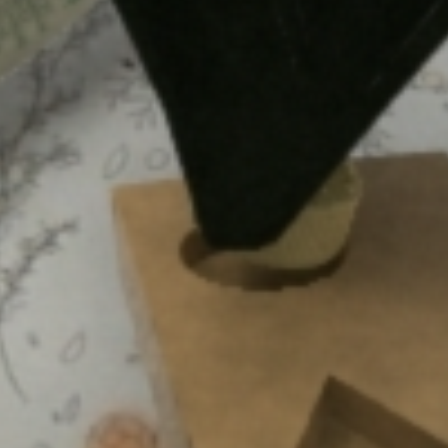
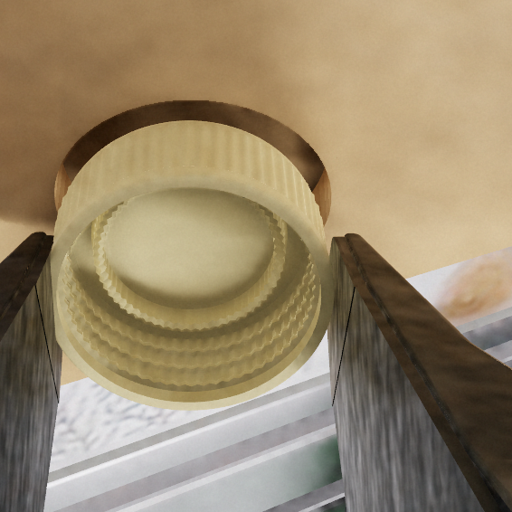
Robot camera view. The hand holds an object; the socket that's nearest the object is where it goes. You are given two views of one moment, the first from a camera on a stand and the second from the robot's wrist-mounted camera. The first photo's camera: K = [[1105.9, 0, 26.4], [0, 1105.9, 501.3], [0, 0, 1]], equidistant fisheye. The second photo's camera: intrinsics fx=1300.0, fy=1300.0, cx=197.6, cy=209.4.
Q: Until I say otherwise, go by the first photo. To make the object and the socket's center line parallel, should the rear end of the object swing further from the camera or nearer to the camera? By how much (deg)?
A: 5° further
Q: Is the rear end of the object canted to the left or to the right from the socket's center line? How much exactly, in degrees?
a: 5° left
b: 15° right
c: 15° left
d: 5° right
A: b
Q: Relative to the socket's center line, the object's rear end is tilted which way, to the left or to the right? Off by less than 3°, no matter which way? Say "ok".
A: Right
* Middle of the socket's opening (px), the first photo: (263, 247)
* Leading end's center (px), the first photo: (264, 225)
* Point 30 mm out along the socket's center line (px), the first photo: (257, 97)
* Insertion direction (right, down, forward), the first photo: [0.14, 0.75, 0.64]
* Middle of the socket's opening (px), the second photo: (192, 202)
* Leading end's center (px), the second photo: (189, 230)
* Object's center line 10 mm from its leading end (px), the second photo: (189, 281)
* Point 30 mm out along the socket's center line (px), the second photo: (188, 421)
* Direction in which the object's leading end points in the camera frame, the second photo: [0.00, -0.53, 0.85]
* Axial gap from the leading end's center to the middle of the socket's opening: 4.5 mm
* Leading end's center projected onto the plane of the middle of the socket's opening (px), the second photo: (190, 201)
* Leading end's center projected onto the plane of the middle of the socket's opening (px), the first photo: (265, 247)
